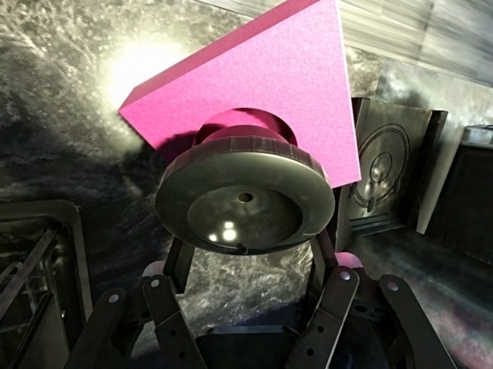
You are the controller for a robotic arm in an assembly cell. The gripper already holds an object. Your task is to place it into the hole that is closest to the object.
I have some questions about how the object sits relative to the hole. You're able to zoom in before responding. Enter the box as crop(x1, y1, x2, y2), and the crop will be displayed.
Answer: crop(140, 40, 360, 260)
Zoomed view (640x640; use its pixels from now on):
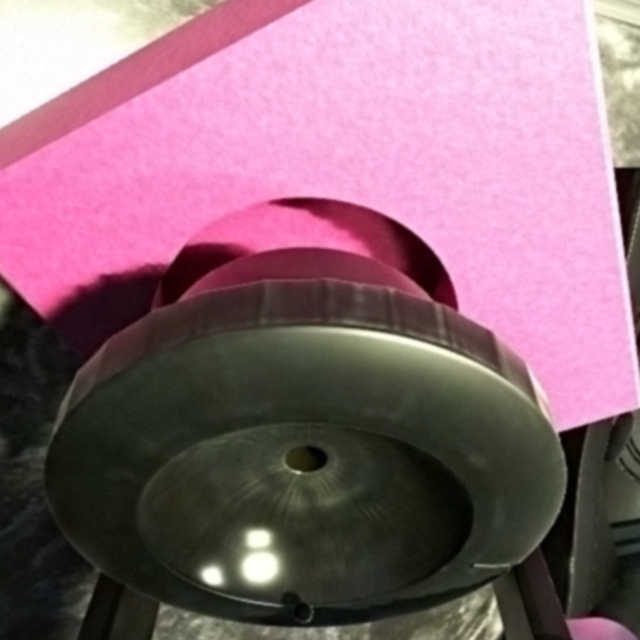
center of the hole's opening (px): (302, 341)
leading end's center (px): (305, 369)
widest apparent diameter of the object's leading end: 293 px
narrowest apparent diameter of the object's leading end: 215 px
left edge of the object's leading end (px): (160, 372)
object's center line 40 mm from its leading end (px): (305, 522)
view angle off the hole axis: 40°
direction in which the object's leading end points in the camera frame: [-0.01, -0.75, 0.67]
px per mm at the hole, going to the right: 4.2
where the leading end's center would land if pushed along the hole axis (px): (304, 331)
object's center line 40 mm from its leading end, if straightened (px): (311, 520)

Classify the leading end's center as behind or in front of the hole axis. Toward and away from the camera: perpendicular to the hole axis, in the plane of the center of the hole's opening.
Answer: in front

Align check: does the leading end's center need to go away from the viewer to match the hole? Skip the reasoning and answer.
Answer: yes

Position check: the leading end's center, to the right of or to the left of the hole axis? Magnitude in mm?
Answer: right, 0.5 mm

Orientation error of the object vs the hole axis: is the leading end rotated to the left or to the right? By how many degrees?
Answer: right, 1°

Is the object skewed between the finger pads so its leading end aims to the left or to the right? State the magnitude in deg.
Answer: 0°
